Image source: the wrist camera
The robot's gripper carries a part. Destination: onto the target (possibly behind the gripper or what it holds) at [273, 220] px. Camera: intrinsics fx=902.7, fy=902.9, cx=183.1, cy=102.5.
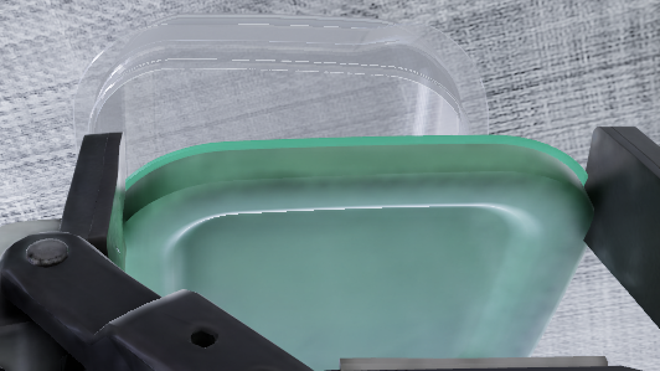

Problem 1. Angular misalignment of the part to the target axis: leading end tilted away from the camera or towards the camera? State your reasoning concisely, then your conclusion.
If it were straight, the part would be seen about 46° from end-on
It's seen about 58° from end-on
Its rear end leans 58 - 46 = 12° away from the camera, so its leading end points towards the camera
So: Towards
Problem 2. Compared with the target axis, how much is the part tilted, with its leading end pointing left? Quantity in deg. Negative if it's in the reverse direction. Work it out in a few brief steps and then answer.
Leading end at [335, 284]
10 mm back along its center line: [341, 328]
If it were straight, that would be at [336, 322]
The difference has a component of 5.1 px right
At about 5.22 px/mm, that's 5.1 / 5.22 = 1.0 mm
Its rear end leans asin(1.0 / 10) = 6° that way, so its leading end points left
So: 6
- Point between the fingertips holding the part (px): [342, 151]
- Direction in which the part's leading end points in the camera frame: [-0.01, -0.71, 0.70]
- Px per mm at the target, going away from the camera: 3.4
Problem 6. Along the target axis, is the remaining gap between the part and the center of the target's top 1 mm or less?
No
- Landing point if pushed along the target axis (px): [331, 217]
